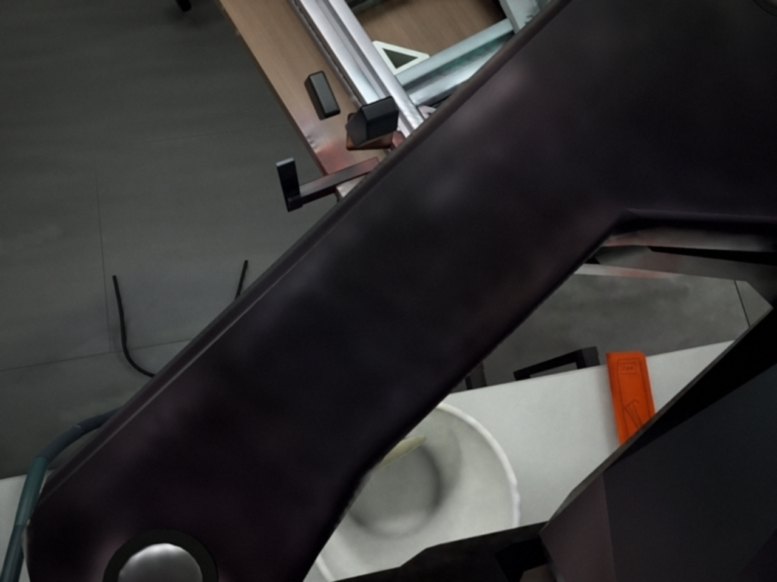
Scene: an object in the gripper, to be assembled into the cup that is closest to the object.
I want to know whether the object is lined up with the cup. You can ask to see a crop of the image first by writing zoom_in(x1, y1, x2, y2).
zoom_in(210, 142, 650, 582)
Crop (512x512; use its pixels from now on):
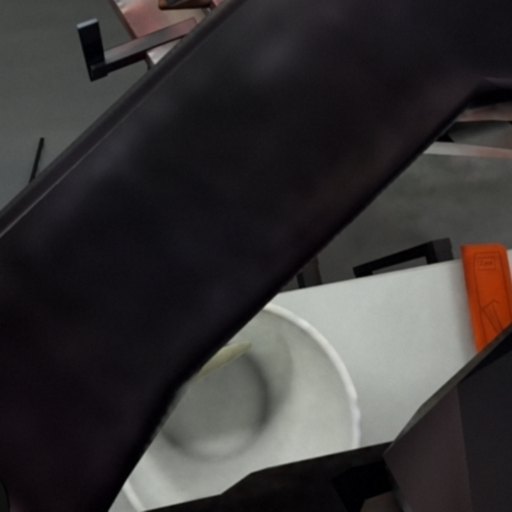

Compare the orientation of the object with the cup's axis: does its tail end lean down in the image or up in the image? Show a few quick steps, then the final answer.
Leading end at (248, 344)
50 mm back along its center line: (206, 375)
If it were straight, that would be at (273, 346)
The difference has a component of 29.3 px down in the image
At about 3.65 px/mm, that's 29.3 / 3.65 = 8.0 mm
Its tail end leans asin(8.0 / 50) = 9° that way, so its leading end points up in the image
Final answer: Down

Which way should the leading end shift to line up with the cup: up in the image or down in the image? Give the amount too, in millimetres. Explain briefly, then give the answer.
Leading end at (248, 344), cup at (237, 426)
Gap along the axis ≈ 4.5 mm
Pushed straight in, it lands at (246, 344)
Its miss has a component of 82.0 px up in the image
Scale that way ≈ 2.94 px/mm
Offset = 82.0 / 2.94 = 27.9 mm
Final answer: Down, 27.9 mm

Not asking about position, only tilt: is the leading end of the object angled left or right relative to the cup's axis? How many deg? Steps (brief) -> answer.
Leading end at (248, 344)
50 mm back along its center line: (206, 375)
If it were straight, that would be at (273, 346)
The difference has a component of 65.7 px left
At about 3.5 px/mm, that's 65.7 / 3.5 = 18.8 mm
Its tail end leans asin(18.8 / 50) = 22° that way, so its leading end points right
Final answer: Right, 22°

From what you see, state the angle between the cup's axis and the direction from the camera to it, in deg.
10°

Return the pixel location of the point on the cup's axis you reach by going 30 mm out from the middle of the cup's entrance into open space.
(250, 438)
